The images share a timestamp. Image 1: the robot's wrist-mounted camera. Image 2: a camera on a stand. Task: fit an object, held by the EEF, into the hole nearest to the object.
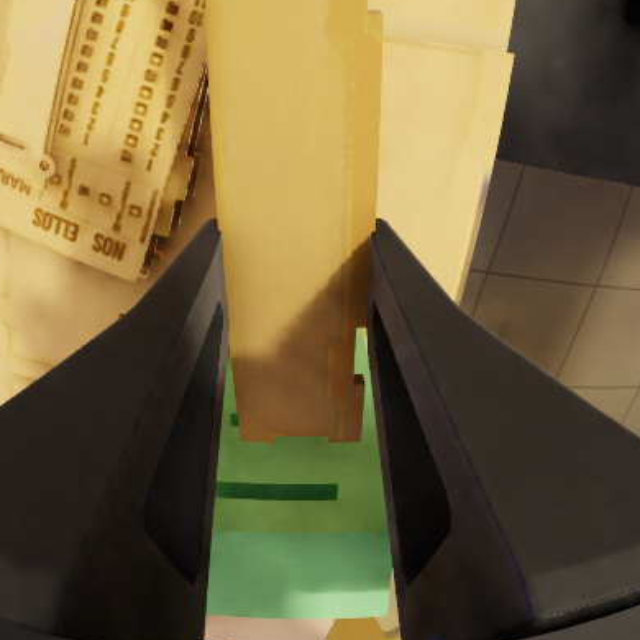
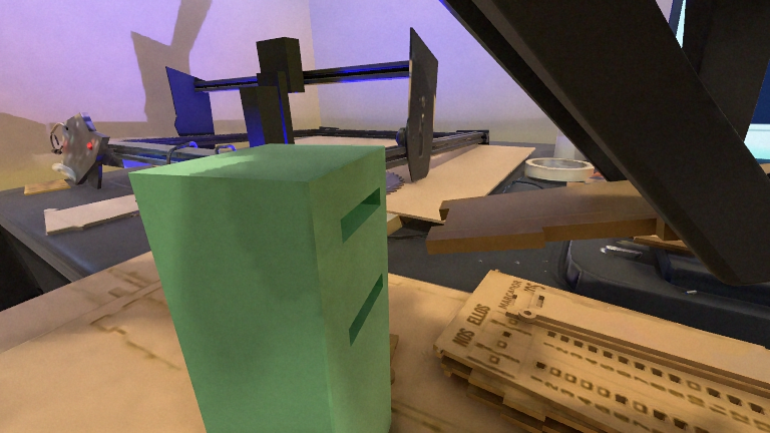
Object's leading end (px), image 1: [300, 438]
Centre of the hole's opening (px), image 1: [276, 492]
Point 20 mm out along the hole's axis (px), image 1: [272, 434]
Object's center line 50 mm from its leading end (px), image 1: [296, 263]
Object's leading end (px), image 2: [436, 223]
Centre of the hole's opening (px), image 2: [363, 211]
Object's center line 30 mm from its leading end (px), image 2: [591, 209]
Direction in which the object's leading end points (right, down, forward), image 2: [-0.93, 0.10, 0.34]
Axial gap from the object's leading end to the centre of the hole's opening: 0.019 m
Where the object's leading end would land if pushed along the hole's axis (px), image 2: [355, 217]
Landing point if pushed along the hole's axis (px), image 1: [302, 493]
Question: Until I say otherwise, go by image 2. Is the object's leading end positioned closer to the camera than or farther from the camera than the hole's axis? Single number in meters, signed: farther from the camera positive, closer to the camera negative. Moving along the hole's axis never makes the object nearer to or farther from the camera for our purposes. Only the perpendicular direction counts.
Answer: -0.006
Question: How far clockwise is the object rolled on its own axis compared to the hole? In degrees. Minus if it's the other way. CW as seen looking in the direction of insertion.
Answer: 0
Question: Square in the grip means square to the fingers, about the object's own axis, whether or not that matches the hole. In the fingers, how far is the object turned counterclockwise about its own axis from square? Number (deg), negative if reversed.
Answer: -1
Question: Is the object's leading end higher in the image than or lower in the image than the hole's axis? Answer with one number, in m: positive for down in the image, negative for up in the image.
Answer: +0.002
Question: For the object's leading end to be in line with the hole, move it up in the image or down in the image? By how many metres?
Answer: Up, 0.002 m
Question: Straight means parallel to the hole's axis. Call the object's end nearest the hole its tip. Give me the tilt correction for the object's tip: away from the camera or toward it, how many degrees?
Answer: Toward the camera, 5°
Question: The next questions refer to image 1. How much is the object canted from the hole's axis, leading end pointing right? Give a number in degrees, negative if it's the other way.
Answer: 0
